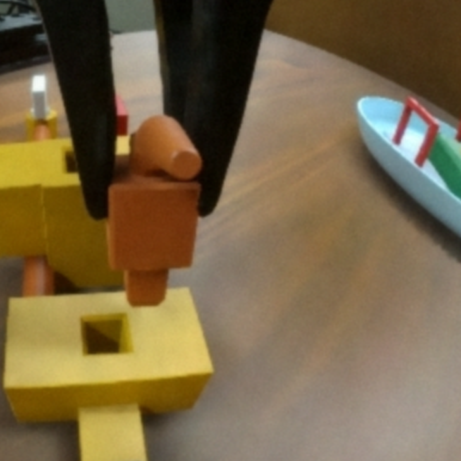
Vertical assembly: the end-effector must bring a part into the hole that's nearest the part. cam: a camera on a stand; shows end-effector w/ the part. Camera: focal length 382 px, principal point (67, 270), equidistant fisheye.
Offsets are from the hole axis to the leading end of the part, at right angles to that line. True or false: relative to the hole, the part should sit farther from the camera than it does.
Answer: False

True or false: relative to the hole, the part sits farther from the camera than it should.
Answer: True

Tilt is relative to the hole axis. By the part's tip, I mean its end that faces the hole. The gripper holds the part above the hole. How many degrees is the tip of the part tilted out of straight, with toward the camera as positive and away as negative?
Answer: +8.3°

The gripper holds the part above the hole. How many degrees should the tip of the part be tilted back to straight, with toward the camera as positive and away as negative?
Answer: -8.3°

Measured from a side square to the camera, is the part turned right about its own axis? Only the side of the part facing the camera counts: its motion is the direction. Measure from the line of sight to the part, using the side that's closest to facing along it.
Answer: Yes

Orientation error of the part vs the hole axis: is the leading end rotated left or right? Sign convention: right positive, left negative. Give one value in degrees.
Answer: 4.0

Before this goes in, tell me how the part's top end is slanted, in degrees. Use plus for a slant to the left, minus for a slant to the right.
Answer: +4.0°

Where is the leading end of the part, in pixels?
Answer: (143, 298)

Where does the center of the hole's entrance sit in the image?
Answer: (106, 333)

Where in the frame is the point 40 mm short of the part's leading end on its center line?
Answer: (150, 110)

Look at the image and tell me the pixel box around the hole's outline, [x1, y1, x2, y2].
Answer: [82, 315, 130, 354]

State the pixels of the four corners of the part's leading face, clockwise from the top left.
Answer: (126, 288), (156, 287), (161, 308), (129, 310)

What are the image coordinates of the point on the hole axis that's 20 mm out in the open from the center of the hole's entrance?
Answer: (110, 271)

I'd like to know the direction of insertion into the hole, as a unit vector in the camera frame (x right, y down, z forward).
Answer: [0.04, 0.69, 0.72]

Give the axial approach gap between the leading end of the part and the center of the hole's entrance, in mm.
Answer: 6.4 mm

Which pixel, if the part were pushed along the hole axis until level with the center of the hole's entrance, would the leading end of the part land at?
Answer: (140, 316)
